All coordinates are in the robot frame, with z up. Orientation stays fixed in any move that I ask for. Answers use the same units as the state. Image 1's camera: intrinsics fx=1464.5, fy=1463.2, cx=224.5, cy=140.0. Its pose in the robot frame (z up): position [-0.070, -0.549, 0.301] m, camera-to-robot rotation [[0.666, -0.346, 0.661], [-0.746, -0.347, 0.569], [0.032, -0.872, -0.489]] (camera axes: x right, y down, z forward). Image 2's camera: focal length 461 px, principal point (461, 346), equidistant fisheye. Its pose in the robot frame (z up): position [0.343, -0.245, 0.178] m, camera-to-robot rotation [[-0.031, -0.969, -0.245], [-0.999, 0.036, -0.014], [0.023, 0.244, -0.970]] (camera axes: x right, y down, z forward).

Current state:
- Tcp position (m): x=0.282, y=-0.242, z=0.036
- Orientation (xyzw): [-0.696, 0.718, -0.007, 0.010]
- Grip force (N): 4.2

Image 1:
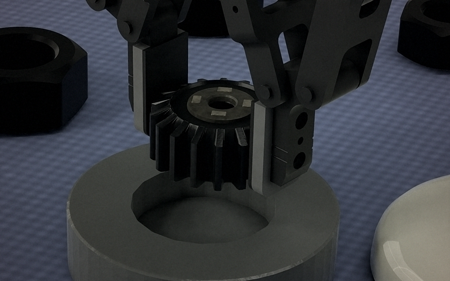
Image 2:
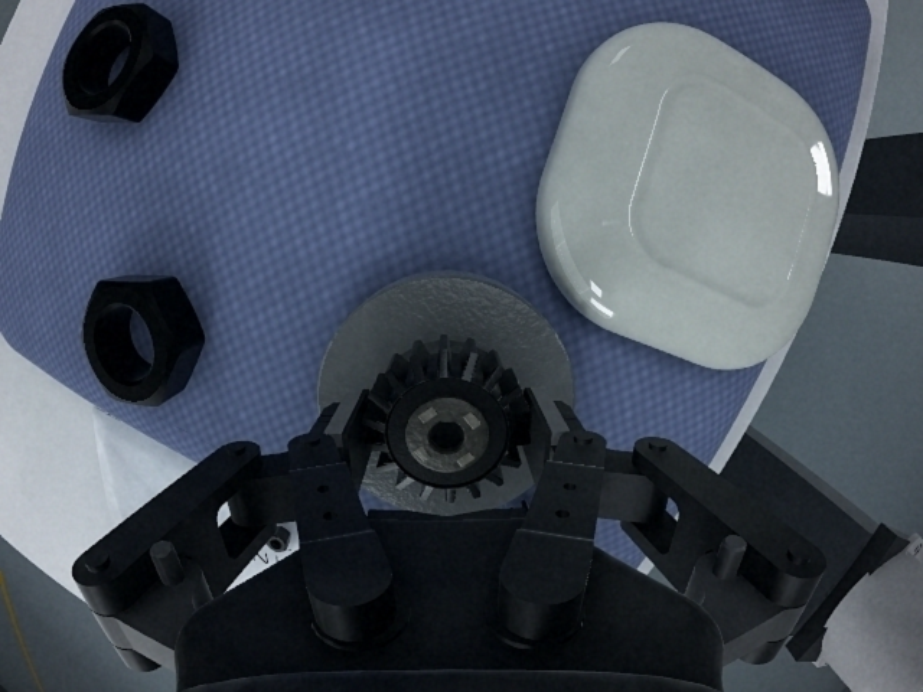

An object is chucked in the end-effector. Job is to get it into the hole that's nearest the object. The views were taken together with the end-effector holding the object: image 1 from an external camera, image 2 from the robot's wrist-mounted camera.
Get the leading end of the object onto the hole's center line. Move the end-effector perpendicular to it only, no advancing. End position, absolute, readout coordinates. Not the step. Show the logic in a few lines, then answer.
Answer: Now at x=0.282, y=-0.242, z=0.036
Move by x=-0.007, y=0.001, z=0.000
x: 0.282 - 0.007 = 0.275
y: -0.242 + 0.001 = -0.241
z: 0.036 + 0.000 = 0.036
Final answer: x=0.275, y=-0.241, z=0.036

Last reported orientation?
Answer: [-0.696, 0.718, -0.007, 0.010]
